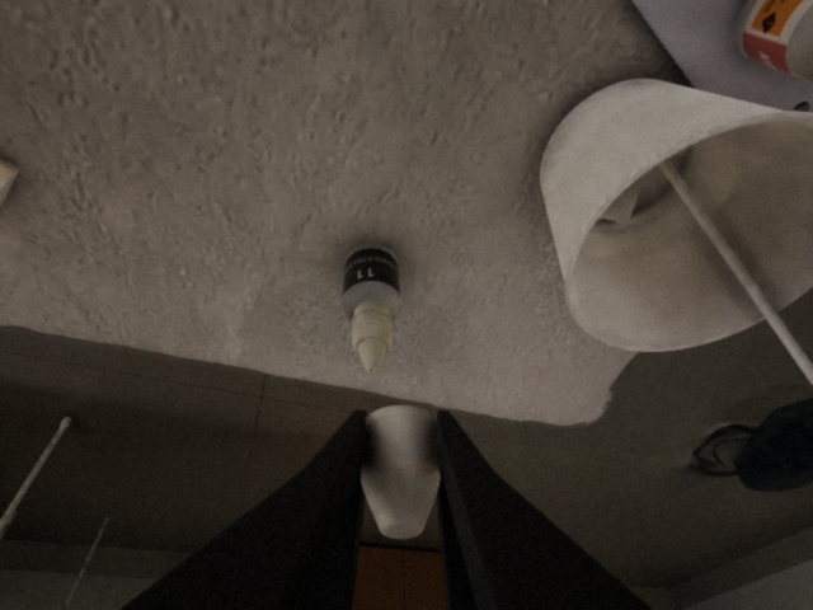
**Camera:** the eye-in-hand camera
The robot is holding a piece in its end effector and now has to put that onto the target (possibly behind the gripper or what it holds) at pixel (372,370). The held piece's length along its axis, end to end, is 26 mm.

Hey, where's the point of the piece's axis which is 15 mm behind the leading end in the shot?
(400, 483)

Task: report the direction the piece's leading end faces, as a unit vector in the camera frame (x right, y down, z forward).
[-0.03, -0.67, 0.74]

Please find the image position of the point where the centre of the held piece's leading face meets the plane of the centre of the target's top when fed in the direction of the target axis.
(397, 350)

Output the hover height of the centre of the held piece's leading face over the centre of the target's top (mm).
26.2

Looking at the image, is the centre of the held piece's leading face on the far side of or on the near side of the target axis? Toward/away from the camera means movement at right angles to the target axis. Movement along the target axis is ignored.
Near side

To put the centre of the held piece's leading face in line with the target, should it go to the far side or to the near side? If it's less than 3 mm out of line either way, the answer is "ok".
Far side

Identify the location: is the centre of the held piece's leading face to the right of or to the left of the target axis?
Right

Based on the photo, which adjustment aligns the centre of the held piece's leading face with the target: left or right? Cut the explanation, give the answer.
Left

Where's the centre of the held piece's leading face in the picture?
(399, 426)
